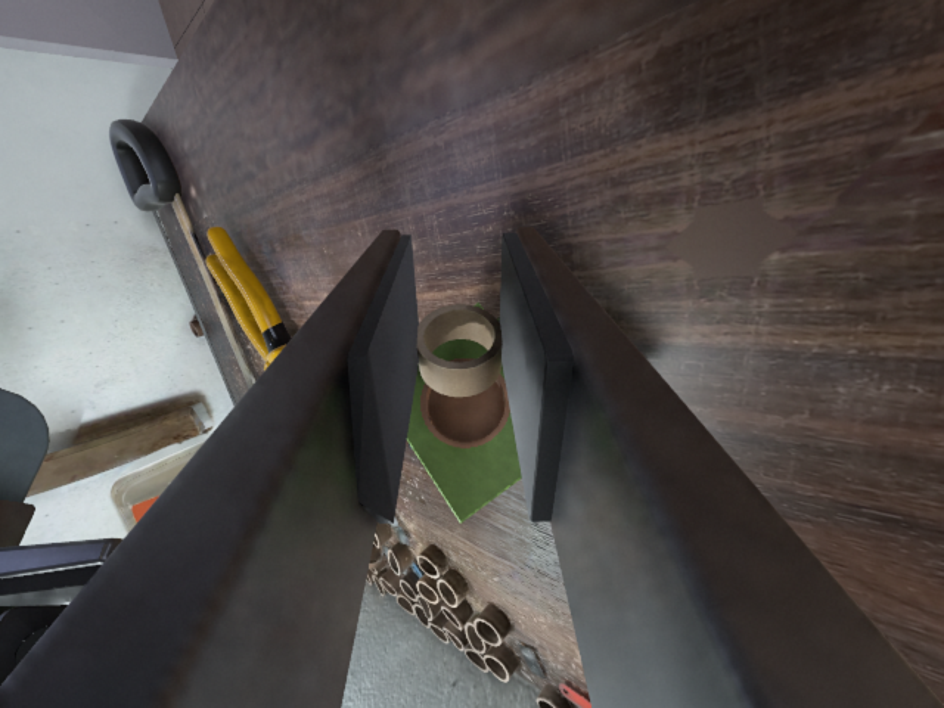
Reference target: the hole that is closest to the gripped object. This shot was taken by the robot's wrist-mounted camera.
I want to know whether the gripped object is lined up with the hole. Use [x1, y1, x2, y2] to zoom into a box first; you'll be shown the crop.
[370, 310, 590, 530]
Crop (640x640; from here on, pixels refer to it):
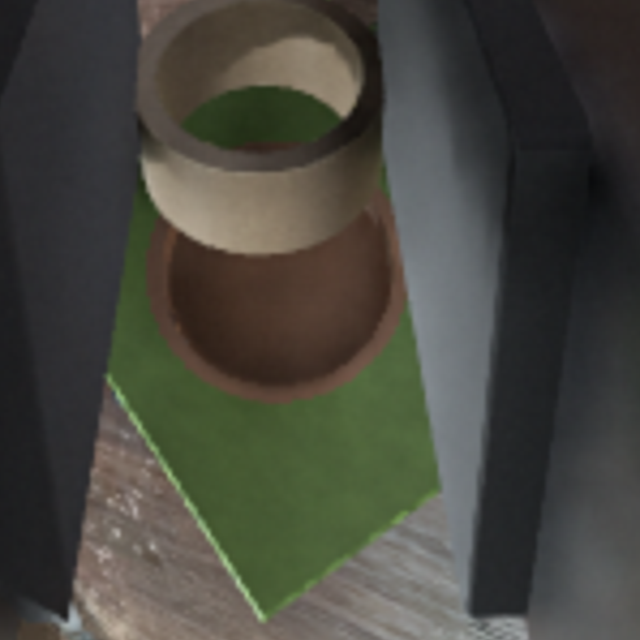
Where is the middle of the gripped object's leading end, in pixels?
x=263, y=157
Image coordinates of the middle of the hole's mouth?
x=277, y=267
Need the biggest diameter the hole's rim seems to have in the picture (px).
233 px
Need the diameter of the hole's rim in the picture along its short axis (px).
229 px
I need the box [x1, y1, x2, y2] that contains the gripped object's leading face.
[144, 70, 382, 256]
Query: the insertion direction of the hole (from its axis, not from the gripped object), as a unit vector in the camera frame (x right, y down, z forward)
[0.01, 0.26, 0.97]
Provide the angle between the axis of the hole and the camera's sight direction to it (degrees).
9°
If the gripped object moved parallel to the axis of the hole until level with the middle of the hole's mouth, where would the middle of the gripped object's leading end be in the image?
x=273, y=225
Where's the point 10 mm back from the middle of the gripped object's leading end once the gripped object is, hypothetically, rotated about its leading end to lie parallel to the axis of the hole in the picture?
x=258, y=127
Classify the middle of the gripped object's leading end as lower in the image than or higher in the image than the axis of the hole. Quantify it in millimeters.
Higher, 4.8 mm
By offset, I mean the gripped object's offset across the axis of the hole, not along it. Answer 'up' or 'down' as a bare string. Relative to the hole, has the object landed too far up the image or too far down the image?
up
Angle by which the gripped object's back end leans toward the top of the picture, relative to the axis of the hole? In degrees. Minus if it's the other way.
25
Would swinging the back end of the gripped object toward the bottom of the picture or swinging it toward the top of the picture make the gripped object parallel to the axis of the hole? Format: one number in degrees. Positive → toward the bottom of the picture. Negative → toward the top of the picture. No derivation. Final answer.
25
